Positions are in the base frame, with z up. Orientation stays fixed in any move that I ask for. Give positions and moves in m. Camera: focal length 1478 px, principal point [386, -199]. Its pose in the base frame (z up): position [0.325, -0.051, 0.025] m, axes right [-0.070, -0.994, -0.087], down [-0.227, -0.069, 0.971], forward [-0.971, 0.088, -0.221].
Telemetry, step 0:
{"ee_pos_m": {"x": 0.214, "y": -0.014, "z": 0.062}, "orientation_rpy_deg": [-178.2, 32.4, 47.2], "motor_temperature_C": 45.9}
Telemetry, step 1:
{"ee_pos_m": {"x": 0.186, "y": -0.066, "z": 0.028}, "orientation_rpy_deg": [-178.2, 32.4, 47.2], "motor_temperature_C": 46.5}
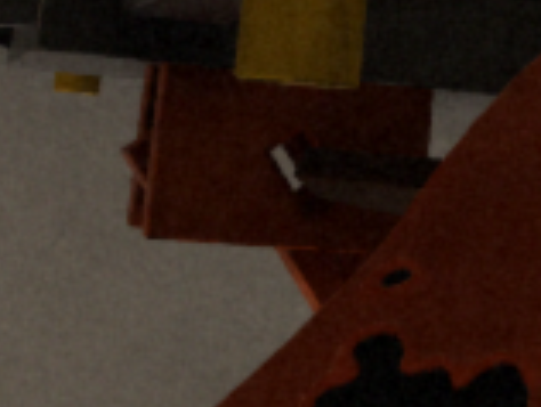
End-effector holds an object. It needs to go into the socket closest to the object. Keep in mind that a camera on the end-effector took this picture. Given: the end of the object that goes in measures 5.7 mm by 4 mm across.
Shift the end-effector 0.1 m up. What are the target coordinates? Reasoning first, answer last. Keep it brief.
Now at {"x": 0.186, "y": -0.066, "z": 0.028}
Move by {"x": 0.000, "y": 0.000, "z": 0.100}
x: 0.186 + 0.000 = 0.186
y: -0.066 + 0.000 = -0.066
z: 0.028 + 0.100 = 0.128
=> {"x": 0.186, "y": -0.066, "z": 0.128}
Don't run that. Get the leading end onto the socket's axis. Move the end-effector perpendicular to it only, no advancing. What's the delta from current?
{"x": 0.000, "y": 0.000, "z": 0.000}
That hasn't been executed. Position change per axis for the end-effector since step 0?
{"x": -0.028, "y": -0.052, "z": -0.034}
